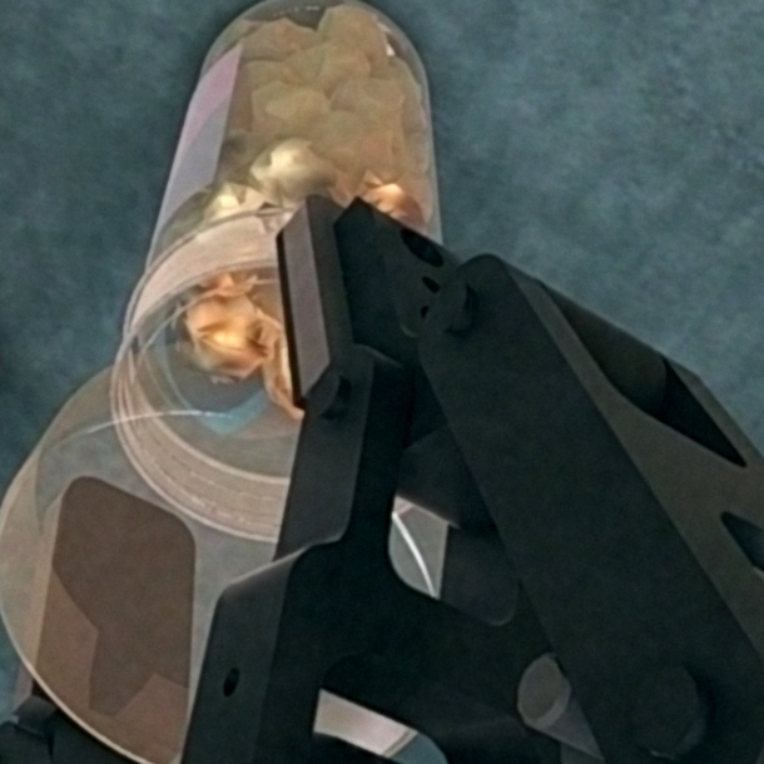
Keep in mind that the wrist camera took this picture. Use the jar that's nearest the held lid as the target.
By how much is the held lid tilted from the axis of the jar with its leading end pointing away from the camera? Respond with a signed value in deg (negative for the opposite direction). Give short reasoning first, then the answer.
Leading end at [242, 535]
10 mm back along its center line: [222, 586]
If it were straight, that would be at [235, 595]
The difference has a component of 5.5 px nearer to the camera
At about 6.18 px/mm, that's 5.5 / 6.18 = 0.9 mm
Its tail end leans asin(0.9 / 10) = 5° that way, so its leading end points further from the camera
=> 5

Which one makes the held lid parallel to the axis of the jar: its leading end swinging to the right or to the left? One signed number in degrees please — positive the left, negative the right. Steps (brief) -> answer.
Leading end at [242, 535]
10 mm back along its center line: [222, 586]
If it were straight, that would be at [235, 595]
The difference has a component of 13.3 px to the left
At about 8.53 px/mm, that's 13.3 / 8.53 = 1.6 mm
Its tail end leans asin(1.6 / 10) = 9° that way, so its leading end points to the right
=> 9

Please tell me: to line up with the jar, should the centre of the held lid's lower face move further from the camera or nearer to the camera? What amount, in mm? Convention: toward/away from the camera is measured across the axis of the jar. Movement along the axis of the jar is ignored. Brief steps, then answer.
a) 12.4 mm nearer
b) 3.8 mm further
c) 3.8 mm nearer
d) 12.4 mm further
Leading end at [242, 535], jar at [285, 412]
Gap along the axis ≈ 40.7 mm
Pushed straight on, it lands at [264, 343]
Its miss has a component of 65.7 px nearer to the camera
Scale that way ≈ 5.28 px/mm
Offset = 65.7 / 5.28 = 12.4 mm
=> d

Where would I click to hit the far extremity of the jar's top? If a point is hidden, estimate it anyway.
[271, 544]

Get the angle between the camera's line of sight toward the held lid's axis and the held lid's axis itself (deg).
39°

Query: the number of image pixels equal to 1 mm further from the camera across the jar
5.1

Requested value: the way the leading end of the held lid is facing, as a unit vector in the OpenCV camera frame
[0.23, -0.39, 0.89]
